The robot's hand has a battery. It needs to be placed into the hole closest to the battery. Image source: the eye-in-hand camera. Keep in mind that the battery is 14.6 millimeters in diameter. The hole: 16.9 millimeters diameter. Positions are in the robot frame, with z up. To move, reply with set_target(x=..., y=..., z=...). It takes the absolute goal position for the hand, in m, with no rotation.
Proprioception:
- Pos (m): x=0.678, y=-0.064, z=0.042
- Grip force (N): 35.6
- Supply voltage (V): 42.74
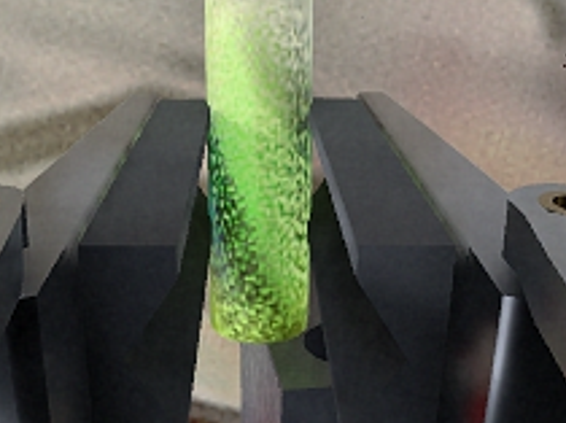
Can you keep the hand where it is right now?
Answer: set_target(x=0.678, y=-0.064, z=0.042)
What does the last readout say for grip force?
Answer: 35.6 N
